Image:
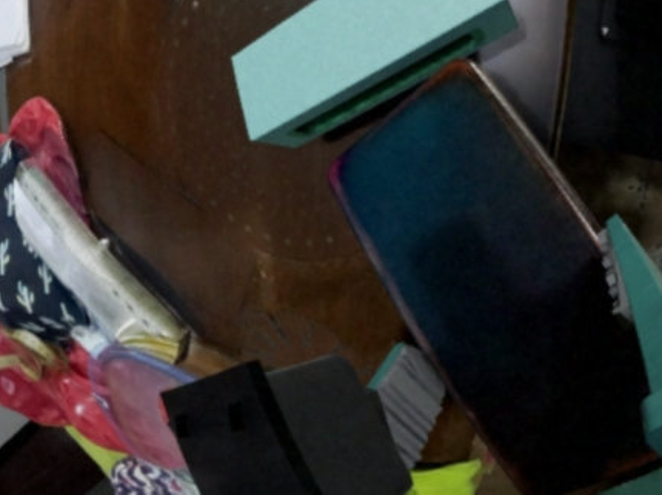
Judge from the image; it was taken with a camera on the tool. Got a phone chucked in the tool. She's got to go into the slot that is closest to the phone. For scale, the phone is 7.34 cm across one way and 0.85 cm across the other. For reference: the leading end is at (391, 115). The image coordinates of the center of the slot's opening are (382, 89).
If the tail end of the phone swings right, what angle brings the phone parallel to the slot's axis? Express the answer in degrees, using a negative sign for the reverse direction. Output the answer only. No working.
-9

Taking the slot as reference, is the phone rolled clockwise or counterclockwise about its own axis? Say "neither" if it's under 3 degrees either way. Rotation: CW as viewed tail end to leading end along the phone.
Counterclockwise

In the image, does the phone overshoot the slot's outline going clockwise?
No.

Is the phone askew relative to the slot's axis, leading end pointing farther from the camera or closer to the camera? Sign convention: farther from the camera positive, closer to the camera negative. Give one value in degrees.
5

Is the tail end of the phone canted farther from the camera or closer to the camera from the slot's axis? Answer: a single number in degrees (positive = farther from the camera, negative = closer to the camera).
-5
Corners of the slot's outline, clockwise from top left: (292, 130), (469, 32), (478, 44), (312, 134)
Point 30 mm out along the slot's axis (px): (411, 161)

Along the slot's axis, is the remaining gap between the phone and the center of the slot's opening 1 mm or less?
No
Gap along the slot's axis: 11.5 mm
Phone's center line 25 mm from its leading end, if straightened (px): (416, 177)
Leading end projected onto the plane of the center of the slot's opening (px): (380, 87)
